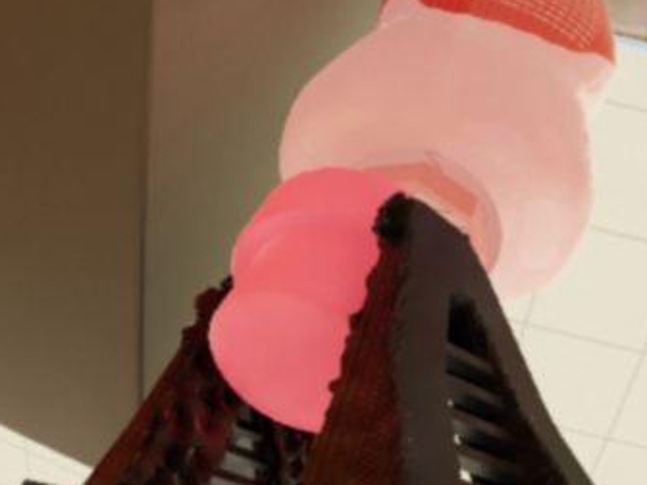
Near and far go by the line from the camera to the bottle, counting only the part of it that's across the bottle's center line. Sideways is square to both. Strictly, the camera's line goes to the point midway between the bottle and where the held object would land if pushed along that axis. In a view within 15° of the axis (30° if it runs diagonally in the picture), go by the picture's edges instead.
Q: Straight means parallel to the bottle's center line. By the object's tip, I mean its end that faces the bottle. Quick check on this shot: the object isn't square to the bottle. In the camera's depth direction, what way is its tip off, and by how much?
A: Toward the camera, 5.3°
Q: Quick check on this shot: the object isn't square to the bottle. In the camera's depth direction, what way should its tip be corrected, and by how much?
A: Away from the camera, 5.3°
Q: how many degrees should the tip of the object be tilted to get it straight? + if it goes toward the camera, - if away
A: -5.3°
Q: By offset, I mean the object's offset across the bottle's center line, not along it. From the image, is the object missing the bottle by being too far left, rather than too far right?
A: Yes
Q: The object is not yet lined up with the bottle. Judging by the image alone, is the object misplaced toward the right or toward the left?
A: Toward the left
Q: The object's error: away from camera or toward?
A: Toward the camera.
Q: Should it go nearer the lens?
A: No
